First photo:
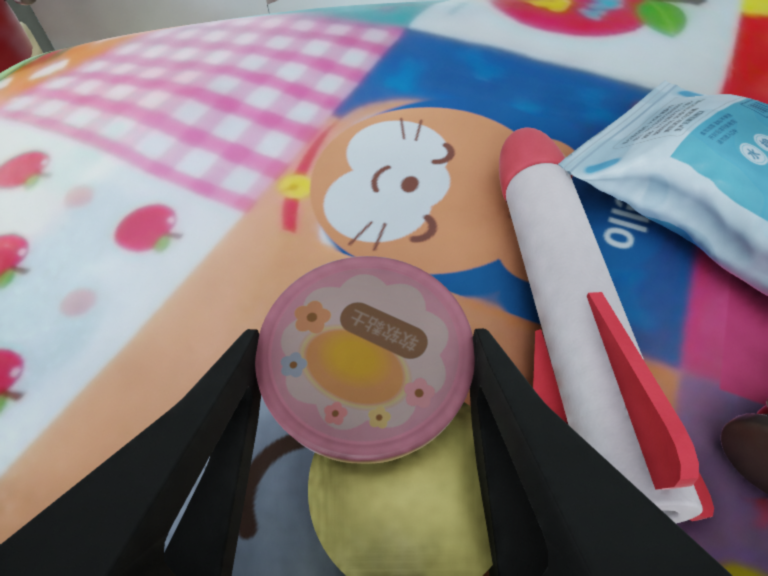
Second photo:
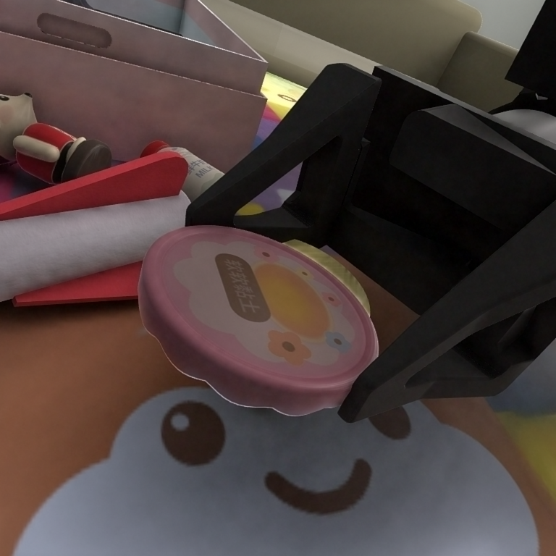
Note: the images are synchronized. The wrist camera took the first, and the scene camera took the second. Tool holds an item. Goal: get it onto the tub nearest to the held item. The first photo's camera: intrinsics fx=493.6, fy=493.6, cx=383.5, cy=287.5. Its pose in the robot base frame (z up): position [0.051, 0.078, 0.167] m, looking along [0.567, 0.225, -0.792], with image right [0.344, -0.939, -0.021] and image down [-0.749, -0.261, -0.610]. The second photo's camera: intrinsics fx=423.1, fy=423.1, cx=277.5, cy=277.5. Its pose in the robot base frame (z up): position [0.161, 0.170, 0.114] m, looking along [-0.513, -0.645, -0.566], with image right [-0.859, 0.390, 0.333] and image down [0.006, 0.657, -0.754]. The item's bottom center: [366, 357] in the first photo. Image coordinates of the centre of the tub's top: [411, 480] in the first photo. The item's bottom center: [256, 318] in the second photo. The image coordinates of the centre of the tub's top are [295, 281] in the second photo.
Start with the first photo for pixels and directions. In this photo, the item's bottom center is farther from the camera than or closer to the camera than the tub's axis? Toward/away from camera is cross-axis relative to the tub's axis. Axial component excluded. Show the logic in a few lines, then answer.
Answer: The first photo: bottom at [366, 357], tub at [411, 480]
The second photo: bottom at [256, 318], tub at [295, 281]
Let g be the gap along the axis, d the offset away from the first photo's camera, and s the offset to the right in the first photo
s ≈ -10.7 mm
In the first photo it looks 30.3 mm out along the axis: 0.28 g + 0.95 d + 0.14 s = 30.3
In the second photo it looks -12.1 mm out along the axis: 0.83 g - 0.5 d + 0.25 s = -12.1
Solving: g = 7.5 mm, d = 31.3 mm
Answer: Farther
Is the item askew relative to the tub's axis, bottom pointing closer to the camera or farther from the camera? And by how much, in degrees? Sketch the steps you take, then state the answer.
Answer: If it were straight, the item would be seen about 30° from end-on
It's seen about 23° from end-on
Its top leans 30 - 23 = 7° closer to the camera, so its bottom points farther from the camera
Answer: Farther, 7°
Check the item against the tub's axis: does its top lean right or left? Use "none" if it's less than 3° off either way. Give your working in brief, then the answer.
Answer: Bottom at [366, 357]
10 mm back along its center line: [364, 342]
If it were straight, that would be at [364, 338]
The difference has a component of 0.3 px right
At about 3.83 px/mm, that's 0.3 / 3.83 = 0.1 mm
Its top leans asin(0.1 / 10) = 1° that way, so its bottom points left
Answer: none
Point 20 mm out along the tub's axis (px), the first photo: [413, 452]
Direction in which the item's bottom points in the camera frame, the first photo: [0.01, 0.51, 0.86]
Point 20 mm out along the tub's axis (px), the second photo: [319, 229]
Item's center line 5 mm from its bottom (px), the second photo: [264, 302]
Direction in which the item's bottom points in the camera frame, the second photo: [-0.40, 0.78, 0.48]
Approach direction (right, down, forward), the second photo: [-0.33, 0.75, 0.57]
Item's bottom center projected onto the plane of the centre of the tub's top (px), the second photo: [247, 339]
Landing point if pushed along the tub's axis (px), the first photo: [367, 370]
